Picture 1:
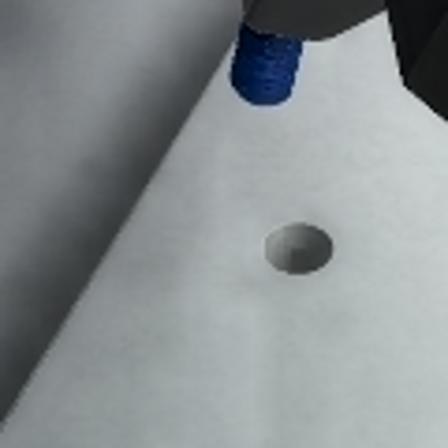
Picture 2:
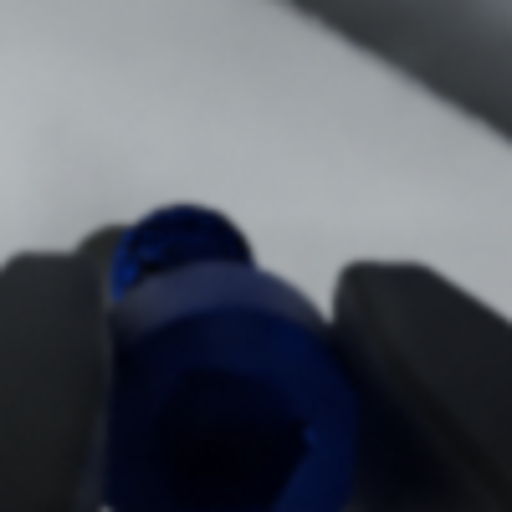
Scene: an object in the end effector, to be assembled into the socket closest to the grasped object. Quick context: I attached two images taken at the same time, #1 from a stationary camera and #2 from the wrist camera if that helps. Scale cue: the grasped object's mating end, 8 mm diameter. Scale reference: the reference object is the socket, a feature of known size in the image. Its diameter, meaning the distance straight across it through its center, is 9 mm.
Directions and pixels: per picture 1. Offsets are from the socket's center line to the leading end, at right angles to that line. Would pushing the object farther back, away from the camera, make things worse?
No
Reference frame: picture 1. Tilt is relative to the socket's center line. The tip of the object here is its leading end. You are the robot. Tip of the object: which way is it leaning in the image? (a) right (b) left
b
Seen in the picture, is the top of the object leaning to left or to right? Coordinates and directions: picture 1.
right
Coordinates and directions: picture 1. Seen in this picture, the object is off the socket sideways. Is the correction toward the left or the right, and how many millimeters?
Toward the right, 5.1 mm
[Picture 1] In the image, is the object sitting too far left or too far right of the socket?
Left
